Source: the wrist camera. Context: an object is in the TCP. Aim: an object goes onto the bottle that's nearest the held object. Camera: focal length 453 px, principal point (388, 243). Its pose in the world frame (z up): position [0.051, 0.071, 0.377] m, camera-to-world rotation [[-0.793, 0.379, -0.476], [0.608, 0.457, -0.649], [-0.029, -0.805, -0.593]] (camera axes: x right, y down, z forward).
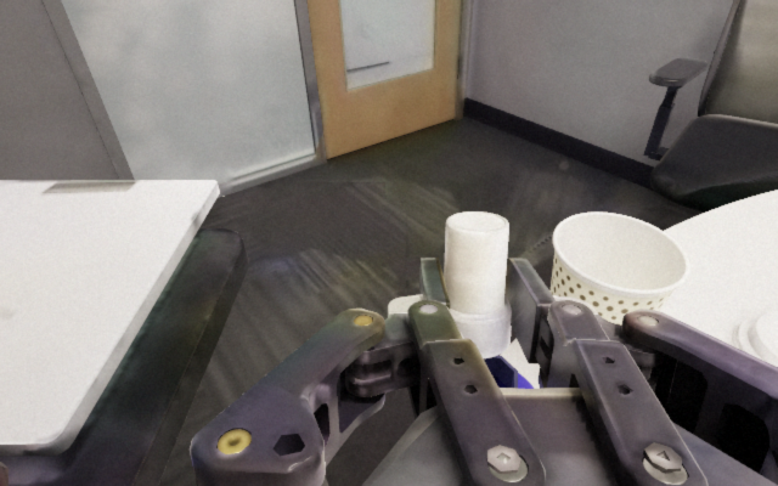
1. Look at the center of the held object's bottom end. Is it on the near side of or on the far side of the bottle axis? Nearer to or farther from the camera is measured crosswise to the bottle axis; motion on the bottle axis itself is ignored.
Far side
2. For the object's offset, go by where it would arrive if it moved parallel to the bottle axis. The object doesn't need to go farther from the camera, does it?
No, it doesn't.
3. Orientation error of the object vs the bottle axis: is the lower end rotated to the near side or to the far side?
Near side
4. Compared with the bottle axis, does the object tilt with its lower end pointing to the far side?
No
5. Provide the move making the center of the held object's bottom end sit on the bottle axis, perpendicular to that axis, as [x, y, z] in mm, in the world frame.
[-2.1, 9.4, 0.0]
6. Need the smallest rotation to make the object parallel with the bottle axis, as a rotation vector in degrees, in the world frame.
[-11, 9, 0]
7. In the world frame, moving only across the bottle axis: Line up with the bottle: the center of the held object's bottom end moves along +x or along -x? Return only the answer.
-x
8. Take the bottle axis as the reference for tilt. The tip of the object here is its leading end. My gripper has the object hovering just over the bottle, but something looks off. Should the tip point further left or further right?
Further left.
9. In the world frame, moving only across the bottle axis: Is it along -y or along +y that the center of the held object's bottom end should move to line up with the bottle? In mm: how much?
9.4 mm +y
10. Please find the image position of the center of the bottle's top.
(489, 375)
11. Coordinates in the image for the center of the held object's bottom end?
(471, 336)
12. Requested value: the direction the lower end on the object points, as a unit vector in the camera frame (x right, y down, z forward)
[0.02, 0.92, 0.38]
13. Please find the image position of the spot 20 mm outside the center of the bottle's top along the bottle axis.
(494, 341)
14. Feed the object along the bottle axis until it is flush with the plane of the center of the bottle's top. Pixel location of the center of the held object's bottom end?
(468, 363)
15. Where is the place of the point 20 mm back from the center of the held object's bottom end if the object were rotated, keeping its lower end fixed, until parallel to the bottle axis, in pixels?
(475, 298)
